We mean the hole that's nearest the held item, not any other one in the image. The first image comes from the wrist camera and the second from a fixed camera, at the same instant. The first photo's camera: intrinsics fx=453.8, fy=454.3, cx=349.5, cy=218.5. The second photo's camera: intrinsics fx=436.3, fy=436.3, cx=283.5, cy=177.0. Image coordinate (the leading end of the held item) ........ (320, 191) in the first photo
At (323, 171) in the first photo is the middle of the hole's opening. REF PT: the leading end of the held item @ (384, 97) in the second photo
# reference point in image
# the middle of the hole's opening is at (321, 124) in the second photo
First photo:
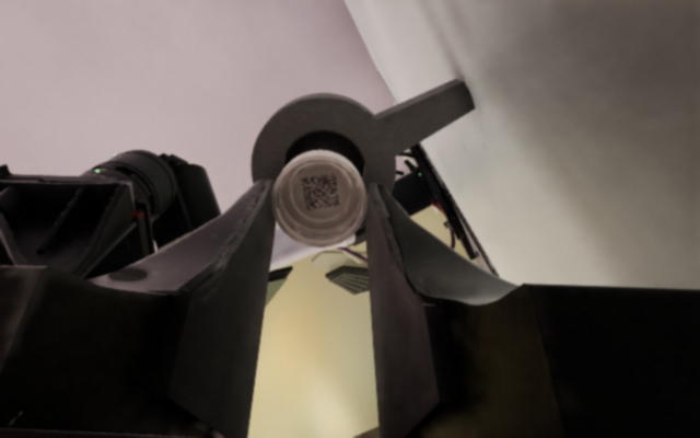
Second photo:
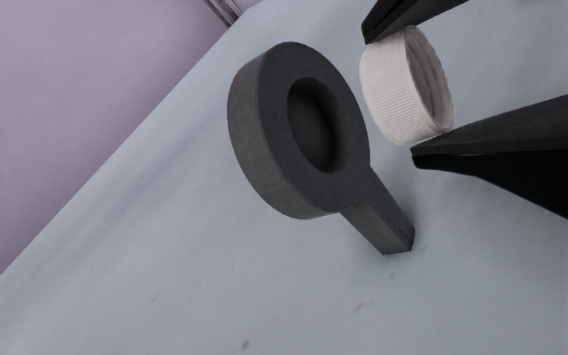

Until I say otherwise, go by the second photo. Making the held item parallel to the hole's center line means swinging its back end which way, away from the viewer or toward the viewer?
toward
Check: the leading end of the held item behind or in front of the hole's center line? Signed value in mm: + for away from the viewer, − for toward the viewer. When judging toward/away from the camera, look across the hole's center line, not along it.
-0.1
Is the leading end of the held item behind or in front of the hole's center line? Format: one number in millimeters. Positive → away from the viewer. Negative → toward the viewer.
-0.1
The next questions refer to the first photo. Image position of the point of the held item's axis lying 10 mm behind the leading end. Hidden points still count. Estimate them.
(319, 199)
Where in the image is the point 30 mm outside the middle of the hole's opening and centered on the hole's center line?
(321, 197)
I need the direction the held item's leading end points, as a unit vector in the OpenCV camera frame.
[-0.03, -0.32, 0.95]
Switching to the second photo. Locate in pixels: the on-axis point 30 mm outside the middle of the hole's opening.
(406, 89)
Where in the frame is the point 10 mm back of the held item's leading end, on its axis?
(417, 84)
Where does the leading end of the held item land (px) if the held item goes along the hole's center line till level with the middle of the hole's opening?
(320, 123)
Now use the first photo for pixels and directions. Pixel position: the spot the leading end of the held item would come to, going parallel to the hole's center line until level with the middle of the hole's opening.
(322, 172)
